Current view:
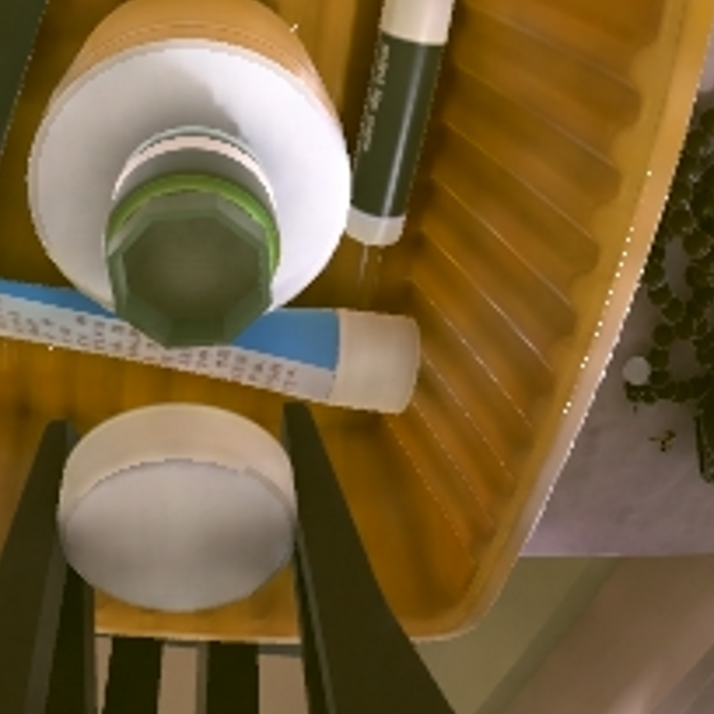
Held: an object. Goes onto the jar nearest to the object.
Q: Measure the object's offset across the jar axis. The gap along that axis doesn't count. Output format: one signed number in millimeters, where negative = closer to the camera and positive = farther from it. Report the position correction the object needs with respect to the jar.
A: -16.5

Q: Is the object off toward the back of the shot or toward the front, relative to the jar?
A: Toward the back
